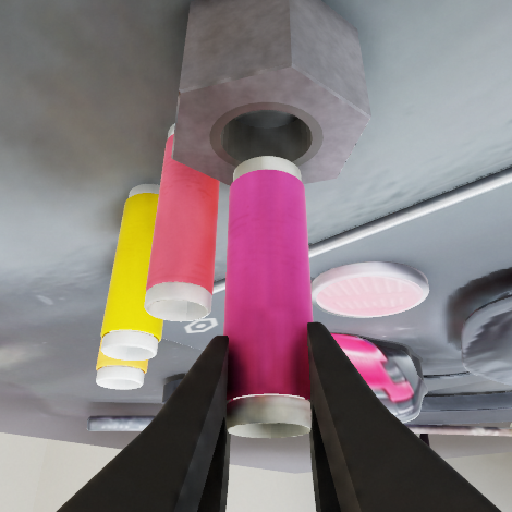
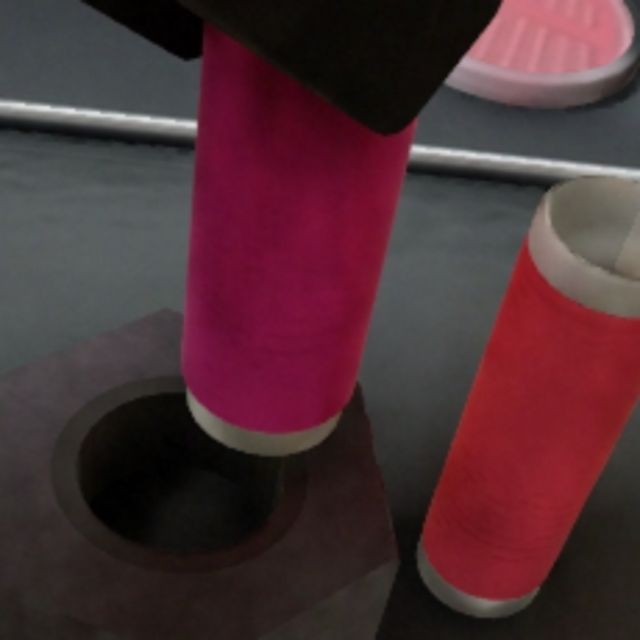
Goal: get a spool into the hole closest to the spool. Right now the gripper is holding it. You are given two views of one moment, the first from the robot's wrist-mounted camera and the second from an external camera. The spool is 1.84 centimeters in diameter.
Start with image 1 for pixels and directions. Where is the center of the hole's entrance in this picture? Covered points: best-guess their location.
(266, 140)
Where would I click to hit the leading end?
(267, 174)
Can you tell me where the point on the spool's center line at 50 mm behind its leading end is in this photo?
(269, 388)
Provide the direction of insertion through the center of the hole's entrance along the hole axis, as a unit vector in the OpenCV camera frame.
[0.00, -0.79, 0.61]
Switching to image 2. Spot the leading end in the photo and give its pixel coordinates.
(264, 399)
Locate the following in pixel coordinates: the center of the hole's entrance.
(181, 468)
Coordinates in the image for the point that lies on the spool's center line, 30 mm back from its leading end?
(298, 170)
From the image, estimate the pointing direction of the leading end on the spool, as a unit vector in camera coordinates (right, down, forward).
[-0.15, 0.61, 0.77]
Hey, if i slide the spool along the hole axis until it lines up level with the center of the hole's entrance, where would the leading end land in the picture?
(263, 405)
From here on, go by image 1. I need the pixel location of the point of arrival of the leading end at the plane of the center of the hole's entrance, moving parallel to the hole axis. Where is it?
(267, 171)
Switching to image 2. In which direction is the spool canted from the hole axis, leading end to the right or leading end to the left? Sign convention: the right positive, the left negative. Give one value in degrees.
0
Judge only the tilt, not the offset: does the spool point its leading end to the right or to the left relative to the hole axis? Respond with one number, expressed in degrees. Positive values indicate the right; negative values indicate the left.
0
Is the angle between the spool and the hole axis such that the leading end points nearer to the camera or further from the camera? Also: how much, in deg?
0°
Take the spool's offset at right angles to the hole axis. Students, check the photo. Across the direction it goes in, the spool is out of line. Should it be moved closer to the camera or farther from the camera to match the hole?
Closer
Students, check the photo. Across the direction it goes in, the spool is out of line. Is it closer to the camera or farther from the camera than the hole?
Farther
